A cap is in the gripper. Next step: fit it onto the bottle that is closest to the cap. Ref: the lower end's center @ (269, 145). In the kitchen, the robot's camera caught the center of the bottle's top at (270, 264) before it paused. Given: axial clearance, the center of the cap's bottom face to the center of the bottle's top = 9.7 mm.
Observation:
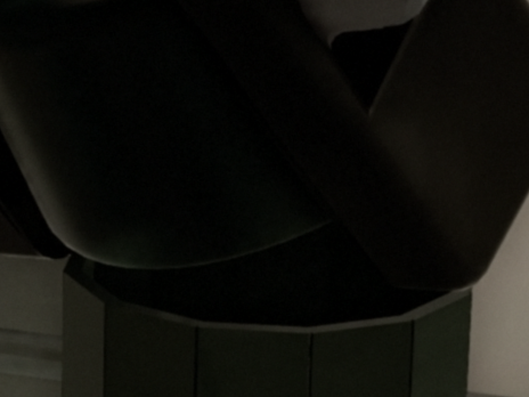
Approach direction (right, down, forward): [-0.02, 0.95, 0.31]
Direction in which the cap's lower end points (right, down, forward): [0.38, 0.79, 0.49]
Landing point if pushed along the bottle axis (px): (266, 263)

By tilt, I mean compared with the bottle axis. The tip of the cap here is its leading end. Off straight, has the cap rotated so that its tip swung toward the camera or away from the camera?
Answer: Away from the camera

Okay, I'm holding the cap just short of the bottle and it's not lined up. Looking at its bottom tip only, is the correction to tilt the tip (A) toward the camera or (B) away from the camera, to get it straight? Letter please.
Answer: A

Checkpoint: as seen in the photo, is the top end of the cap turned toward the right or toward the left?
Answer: left

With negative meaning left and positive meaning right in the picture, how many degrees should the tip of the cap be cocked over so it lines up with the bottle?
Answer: -23°

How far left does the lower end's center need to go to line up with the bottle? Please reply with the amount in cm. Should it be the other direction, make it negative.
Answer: -0.03
